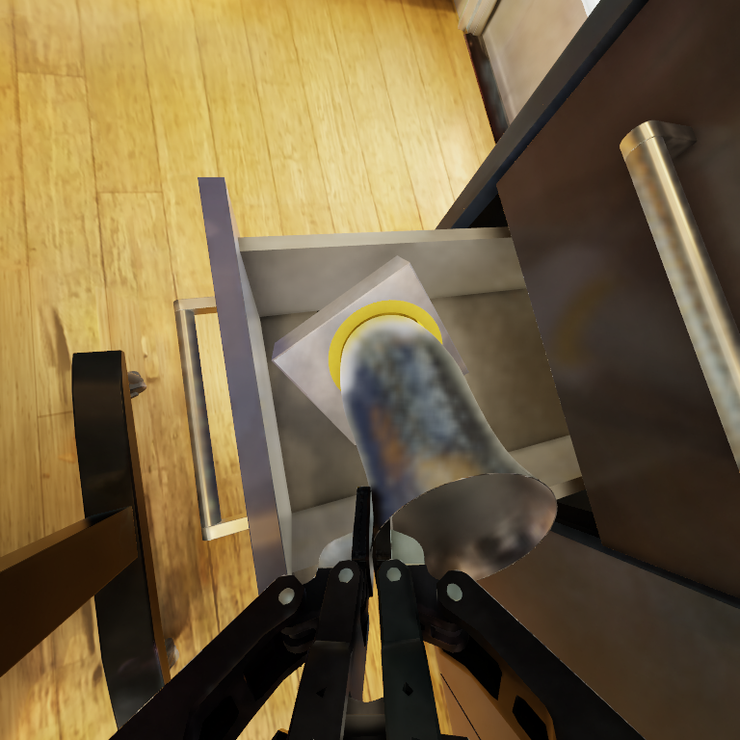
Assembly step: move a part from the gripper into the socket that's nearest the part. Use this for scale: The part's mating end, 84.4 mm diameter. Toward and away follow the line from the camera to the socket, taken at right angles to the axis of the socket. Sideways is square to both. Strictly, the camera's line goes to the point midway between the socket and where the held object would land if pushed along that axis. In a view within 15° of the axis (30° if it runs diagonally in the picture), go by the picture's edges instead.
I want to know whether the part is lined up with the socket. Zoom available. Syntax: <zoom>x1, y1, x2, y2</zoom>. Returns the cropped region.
<zoom>240, 240, 580, 580</zoom>
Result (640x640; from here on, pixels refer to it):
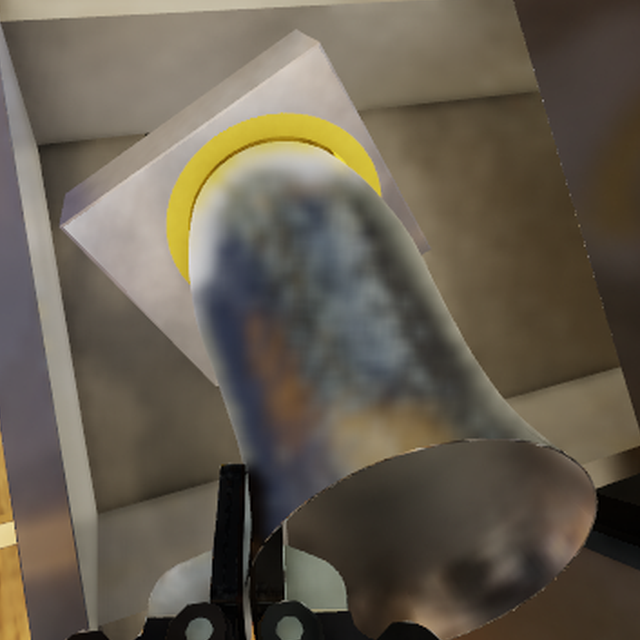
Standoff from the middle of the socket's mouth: 1.36 cm
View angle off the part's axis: 31.1 degrees
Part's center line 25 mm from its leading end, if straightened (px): (291, 248)
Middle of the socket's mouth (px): (277, 222)
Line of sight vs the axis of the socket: 30.0 degrees

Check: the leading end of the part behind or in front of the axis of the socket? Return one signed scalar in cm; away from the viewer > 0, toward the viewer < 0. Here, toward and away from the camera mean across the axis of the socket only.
-0.76

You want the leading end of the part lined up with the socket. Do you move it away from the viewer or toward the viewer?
Away
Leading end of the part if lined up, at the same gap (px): (284, 234)

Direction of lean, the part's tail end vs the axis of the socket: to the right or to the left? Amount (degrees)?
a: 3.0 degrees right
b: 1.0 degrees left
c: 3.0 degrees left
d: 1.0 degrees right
c

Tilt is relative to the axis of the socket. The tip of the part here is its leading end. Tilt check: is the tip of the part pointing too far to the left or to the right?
right
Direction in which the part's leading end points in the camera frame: [-0.15, -0.51, 0.85]
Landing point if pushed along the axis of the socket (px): (270, 209)
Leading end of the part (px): (277, 222)

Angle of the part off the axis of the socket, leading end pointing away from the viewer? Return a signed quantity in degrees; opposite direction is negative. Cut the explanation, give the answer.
-1.0

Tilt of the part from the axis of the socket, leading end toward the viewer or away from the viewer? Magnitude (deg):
1.0 degrees toward
